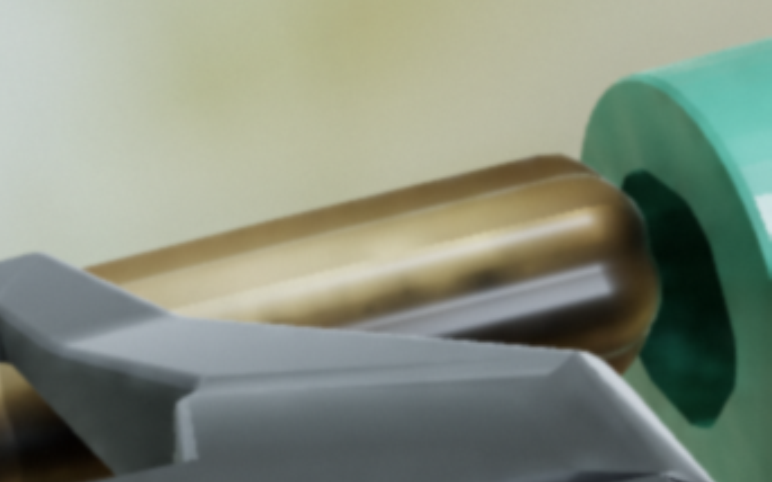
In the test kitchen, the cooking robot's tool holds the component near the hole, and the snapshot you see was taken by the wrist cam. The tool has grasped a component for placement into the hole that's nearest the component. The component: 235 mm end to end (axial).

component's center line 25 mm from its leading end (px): x=369, y=320
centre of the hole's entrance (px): x=667, y=298
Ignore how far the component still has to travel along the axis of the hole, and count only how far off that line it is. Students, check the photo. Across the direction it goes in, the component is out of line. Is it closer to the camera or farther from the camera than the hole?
Closer
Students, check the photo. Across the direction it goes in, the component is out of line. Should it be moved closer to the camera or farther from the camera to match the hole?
Farther
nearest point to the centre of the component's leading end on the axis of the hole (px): x=644, y=304
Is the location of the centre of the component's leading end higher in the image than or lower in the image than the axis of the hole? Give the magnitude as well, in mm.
5 mm higher
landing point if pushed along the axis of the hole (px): x=663, y=248
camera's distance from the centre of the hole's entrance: 12.0 cm
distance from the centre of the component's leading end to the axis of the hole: 5 mm
